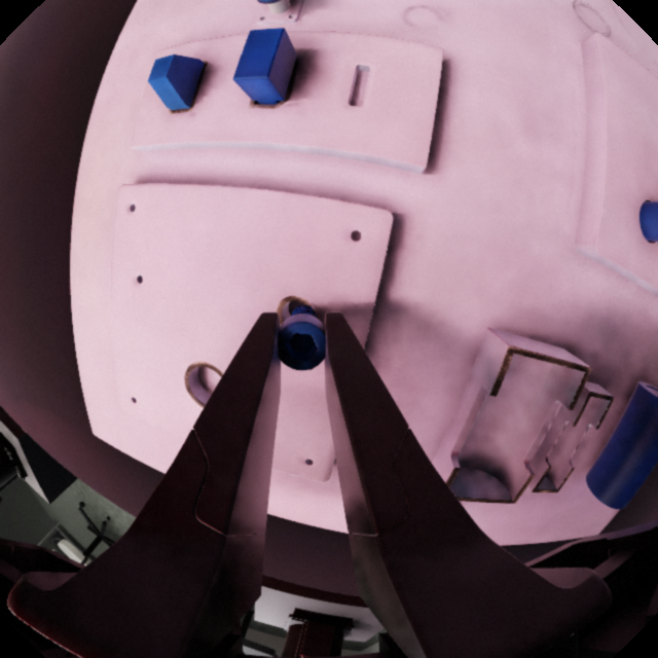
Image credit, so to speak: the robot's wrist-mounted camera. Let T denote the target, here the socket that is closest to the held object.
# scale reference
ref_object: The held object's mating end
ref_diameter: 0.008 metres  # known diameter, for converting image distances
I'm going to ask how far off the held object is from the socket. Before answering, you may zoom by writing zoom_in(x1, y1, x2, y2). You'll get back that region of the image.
zoom_in(230, 250, 340, 360)
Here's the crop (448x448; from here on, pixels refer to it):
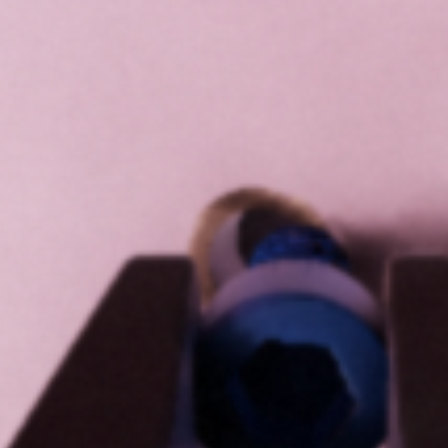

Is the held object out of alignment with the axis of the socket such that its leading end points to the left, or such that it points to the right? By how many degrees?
left, 12°

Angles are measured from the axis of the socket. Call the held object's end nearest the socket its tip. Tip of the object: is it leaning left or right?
Left.

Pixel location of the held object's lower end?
(300, 272)

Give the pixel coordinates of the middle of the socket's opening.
(263, 264)

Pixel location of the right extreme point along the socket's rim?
(319, 266)

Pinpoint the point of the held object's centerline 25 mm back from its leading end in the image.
(291, 379)

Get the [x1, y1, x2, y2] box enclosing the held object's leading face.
[250, 223, 350, 320]

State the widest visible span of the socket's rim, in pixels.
115 px

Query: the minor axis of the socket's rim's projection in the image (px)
107 px

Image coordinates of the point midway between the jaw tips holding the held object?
(277, 305)

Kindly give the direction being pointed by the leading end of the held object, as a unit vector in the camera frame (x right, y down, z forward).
[-0.06, -0.30, 0.95]

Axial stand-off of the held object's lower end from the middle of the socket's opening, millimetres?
1.4 mm

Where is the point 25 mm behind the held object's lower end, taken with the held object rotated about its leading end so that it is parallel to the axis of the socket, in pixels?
(208, 370)

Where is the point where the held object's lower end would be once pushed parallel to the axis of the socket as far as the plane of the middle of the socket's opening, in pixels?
(304, 267)

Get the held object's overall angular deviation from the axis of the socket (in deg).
12°
